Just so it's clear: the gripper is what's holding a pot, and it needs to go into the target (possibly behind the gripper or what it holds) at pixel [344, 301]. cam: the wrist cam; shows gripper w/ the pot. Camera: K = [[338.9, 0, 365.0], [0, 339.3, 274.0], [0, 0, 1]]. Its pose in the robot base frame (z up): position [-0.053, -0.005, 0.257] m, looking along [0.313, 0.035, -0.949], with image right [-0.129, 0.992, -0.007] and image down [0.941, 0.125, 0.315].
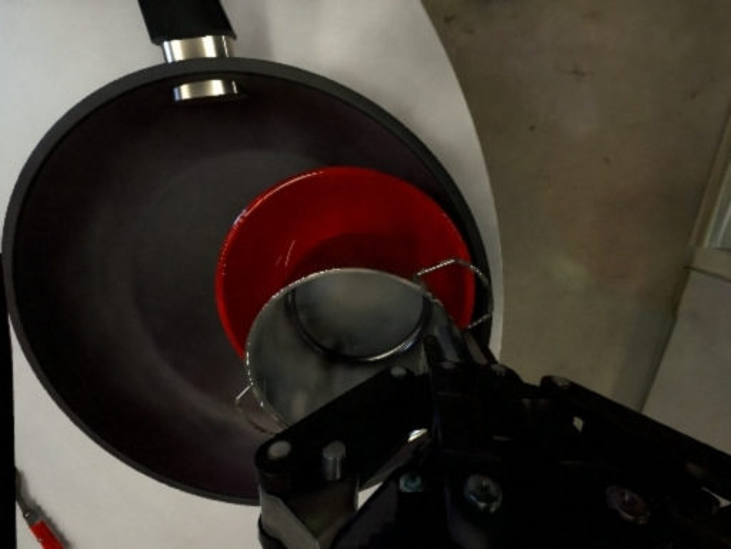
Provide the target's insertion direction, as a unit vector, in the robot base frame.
[0.00, 0.00, -1.00]
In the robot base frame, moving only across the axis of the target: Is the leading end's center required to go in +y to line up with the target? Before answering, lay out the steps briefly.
Move right ≈ -8.8 mm, along [-0.01, 1.00, 0.00]
Move away from the camera ≈ 2.4 mm, along [1.00, 0.01, 0.00]
y: -8.8 × 1.0 + 2.4 × 0.01 = -8.8 mm
So: no
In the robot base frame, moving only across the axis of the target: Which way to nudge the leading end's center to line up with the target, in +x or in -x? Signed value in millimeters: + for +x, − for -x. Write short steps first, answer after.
Move right ≈ -8.8 mm, along [-0.01, 1.00, 0.00]
Move away from the camera ≈ 2.4 mm, along [1.00, 0.01, 0.00]
x: -8.8 × -0.01 + 2.4 × 1.0 = 2.5 mm
So: 2.5
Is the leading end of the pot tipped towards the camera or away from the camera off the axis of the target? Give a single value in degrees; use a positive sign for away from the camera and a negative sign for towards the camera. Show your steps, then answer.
If it were straight, the pot would be seen about 23° from end-on
It's seen about 26° from end-on
Its rear end leans 26 - 23 = 3° away from the camera, so its leading end points towards the camera
So: -3
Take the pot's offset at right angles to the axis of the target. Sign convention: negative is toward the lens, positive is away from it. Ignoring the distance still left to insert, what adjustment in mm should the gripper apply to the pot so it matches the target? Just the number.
2.4
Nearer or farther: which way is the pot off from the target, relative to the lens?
Nearer
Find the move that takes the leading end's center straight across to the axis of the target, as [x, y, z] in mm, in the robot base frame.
[2.5, -8.8, 0.0]
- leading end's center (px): (359,301)
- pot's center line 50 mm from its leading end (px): (356,348)
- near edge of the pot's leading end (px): (367,234)
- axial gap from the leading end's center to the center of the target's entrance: 3.5 mm
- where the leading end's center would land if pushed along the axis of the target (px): (359,299)
